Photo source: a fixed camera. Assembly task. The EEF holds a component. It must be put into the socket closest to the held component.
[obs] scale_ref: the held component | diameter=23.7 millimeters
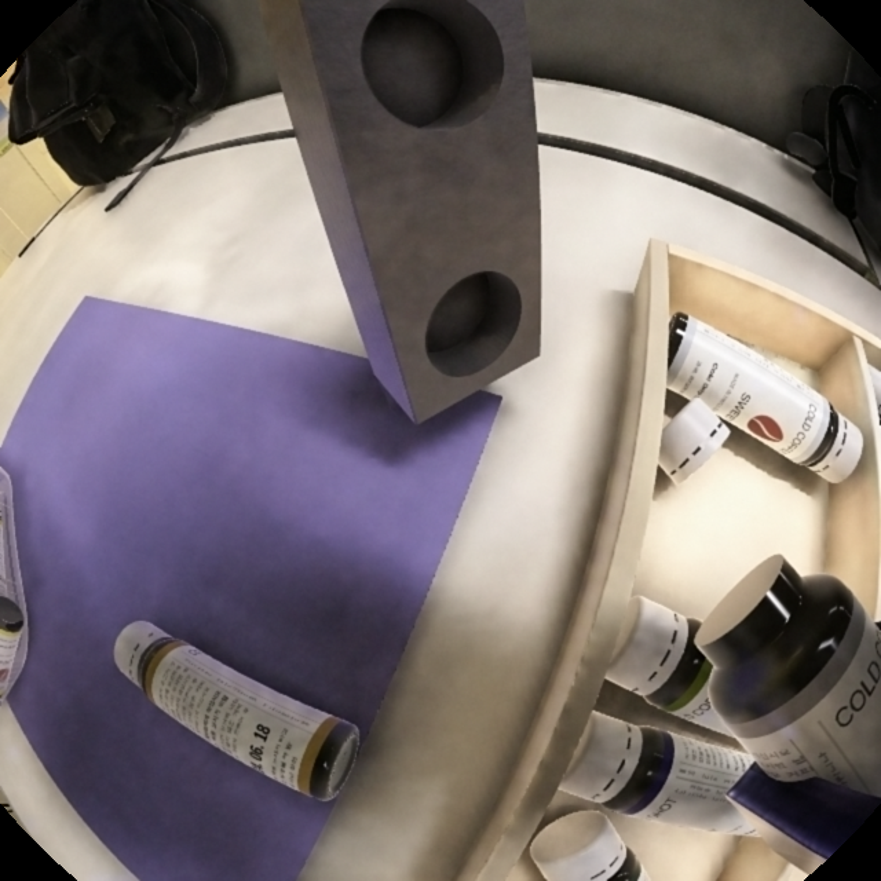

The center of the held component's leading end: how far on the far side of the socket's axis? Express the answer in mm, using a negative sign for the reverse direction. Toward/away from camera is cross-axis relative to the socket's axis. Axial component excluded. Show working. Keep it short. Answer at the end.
Leading end at (738, 600), socket at (476, 326)
Gap along the axis ≈ 67.5 mm
Pushed straight in, it lands at (452, 334)
Its miss has a component of 14.2 px to the near side
Scale that way ≈ 3.44 px/mm
Offset = 14.2 / 3.44 = 4.1 mm
So: -4.1

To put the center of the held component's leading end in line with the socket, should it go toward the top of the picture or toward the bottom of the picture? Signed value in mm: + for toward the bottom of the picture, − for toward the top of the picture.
-4.4

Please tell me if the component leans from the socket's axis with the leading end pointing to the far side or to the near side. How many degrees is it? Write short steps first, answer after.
Leading end at (738, 600)
10 mm back along its center line: (780, 648)
If it were straight, that would be at (782, 649)
The difference has a component of 1.7 px to the far side
At about 2.36 px/mm, that's 1.7 / 2.36 = 0.7 mm
Its rear end leans asin(0.7 / 10) = 4° that way, so its leading end points to the near side
So: 4° to the near side

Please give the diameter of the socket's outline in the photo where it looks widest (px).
117

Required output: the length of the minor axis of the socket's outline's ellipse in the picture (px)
82

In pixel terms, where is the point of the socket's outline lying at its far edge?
(505, 349)

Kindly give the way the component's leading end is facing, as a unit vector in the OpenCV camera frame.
[-0.56, -0.64, 0.53]

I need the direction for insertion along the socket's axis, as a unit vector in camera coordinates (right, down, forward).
[-0.53, -0.61, 0.59]

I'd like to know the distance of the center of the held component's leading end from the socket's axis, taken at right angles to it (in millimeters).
6.0
